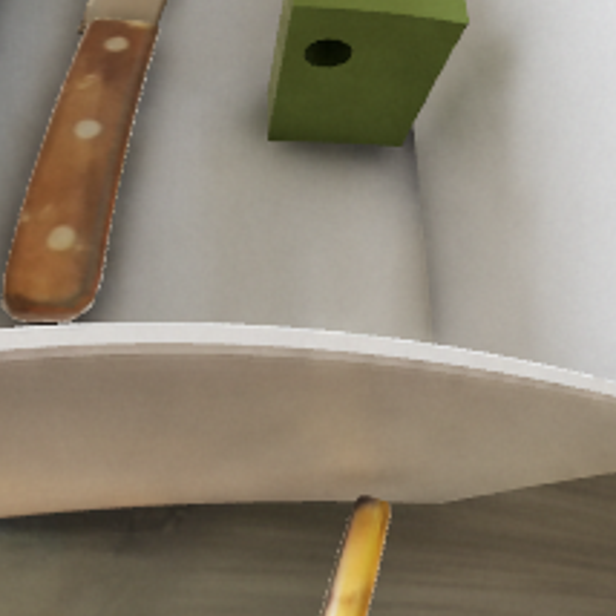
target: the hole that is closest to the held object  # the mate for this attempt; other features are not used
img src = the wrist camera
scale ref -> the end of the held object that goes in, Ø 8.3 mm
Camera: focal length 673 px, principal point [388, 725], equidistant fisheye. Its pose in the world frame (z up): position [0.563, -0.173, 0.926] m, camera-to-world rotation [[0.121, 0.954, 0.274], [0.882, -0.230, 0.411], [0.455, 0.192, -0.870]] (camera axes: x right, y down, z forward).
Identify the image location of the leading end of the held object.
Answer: [374, 500]
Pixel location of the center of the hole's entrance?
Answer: [327, 53]
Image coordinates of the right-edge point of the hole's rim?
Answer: [352, 51]
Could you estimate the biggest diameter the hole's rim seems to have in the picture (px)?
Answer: 48
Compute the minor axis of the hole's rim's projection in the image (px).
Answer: 28
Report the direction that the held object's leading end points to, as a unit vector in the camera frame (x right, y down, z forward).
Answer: [0.25, -0.96, -0.11]
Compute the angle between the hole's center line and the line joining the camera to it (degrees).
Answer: 47
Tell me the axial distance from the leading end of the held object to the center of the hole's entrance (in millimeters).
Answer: 112.7
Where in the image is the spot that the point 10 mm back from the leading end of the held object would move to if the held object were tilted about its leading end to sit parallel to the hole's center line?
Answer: [377, 551]
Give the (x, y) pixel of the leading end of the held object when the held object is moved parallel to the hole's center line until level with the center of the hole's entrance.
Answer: [344, 53]
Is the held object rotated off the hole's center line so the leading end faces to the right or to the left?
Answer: right
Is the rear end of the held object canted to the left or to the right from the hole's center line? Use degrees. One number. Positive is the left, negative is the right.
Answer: 18
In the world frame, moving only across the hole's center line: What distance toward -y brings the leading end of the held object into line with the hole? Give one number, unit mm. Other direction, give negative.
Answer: 3.5
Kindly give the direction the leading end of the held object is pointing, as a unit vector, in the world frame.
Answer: [-0.92, 0.40, 0.03]
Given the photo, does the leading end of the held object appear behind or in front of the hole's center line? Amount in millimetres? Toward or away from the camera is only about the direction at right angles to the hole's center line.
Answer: 0.4 mm behind
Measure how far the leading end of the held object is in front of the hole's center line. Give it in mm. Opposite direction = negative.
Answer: -0.4
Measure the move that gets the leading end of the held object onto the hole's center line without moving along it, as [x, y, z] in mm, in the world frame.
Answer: [-0.2, -3.5, -1.3]
